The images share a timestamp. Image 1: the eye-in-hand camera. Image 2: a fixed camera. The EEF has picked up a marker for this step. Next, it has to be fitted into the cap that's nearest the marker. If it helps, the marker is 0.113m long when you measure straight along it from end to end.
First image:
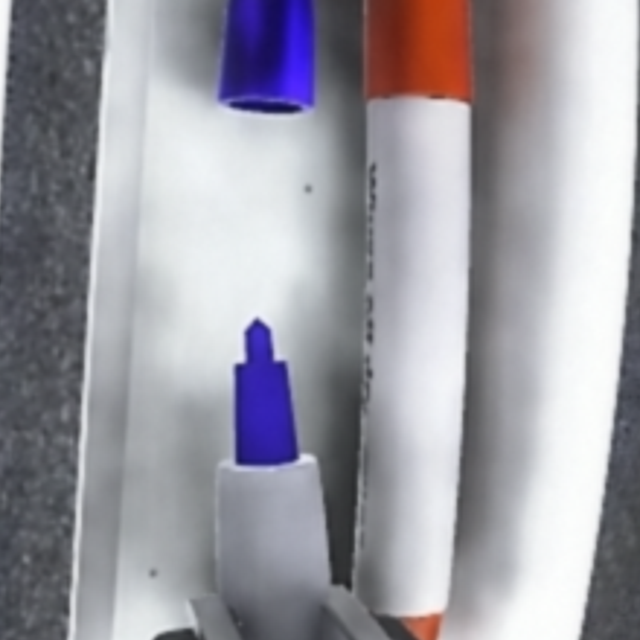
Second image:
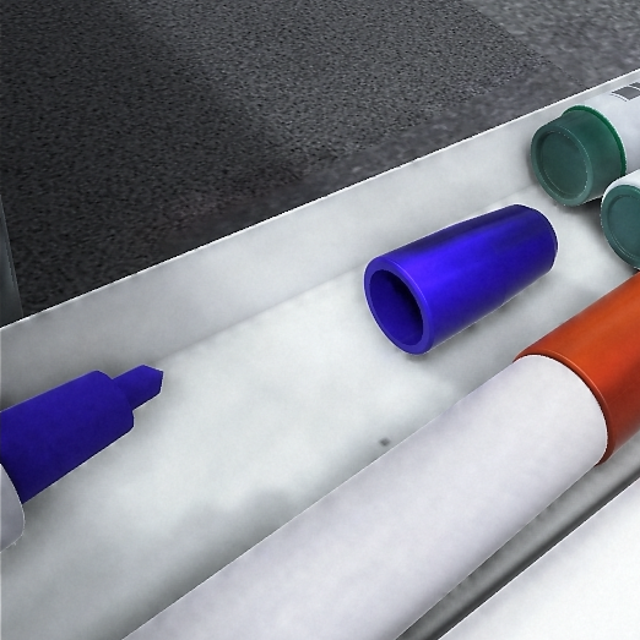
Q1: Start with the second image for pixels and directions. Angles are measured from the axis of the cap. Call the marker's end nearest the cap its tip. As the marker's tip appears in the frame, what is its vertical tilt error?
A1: Tip tilted up
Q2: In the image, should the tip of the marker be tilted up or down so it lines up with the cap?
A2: down
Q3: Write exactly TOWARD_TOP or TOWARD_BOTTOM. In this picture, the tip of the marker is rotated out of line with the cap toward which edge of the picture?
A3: TOWARD_TOP
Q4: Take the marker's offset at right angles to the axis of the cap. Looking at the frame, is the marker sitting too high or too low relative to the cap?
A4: Too high
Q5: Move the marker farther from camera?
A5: Yes
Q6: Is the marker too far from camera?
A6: No
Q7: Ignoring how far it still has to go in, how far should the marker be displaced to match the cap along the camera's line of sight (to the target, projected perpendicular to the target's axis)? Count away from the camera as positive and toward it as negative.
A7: +4.0 mm
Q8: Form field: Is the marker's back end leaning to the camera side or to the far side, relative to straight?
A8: The back end leans 8° to the camera side.
